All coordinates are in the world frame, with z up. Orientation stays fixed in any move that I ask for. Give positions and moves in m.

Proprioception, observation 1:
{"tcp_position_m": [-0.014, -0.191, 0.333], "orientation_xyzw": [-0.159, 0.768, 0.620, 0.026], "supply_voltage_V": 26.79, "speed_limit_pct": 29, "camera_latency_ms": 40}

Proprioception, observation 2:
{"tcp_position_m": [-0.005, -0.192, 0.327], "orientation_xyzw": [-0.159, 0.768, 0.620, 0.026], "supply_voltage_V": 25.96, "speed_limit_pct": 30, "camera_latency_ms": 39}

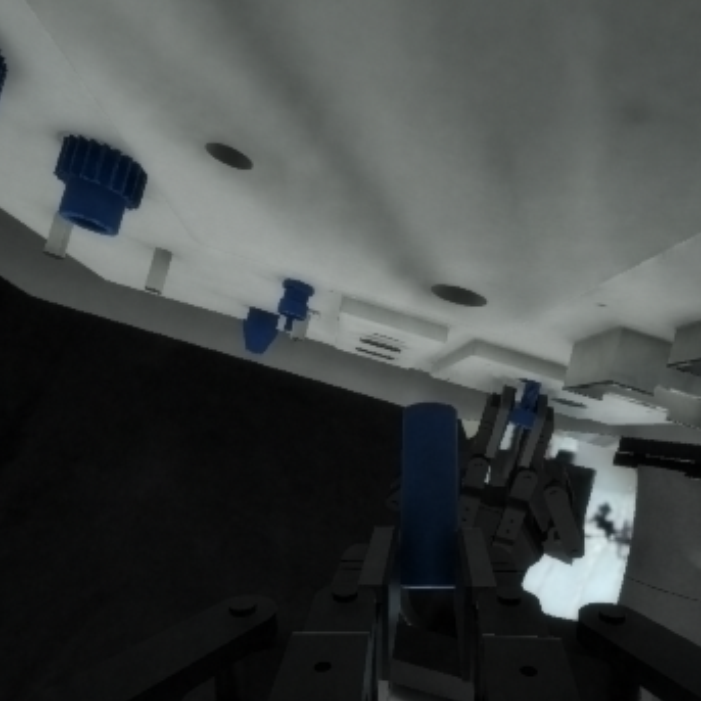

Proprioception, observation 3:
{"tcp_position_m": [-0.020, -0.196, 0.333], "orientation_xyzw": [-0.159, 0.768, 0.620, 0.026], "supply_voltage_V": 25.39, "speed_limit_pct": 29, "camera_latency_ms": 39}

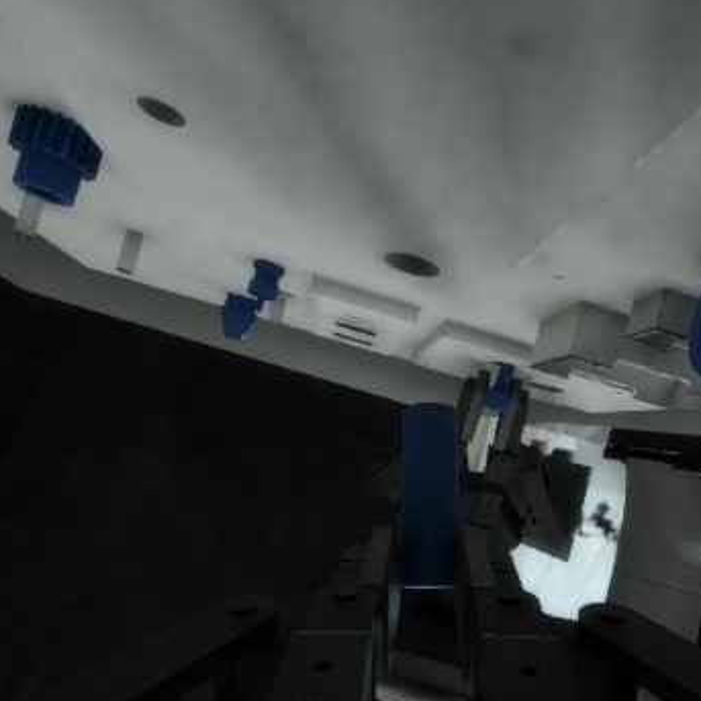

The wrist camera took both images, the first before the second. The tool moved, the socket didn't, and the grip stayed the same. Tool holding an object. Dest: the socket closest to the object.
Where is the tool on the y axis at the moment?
-0.196

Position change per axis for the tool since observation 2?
[-0.015, -0.004, 0.006]

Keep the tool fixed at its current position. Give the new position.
[-0.020, -0.196, 0.333]
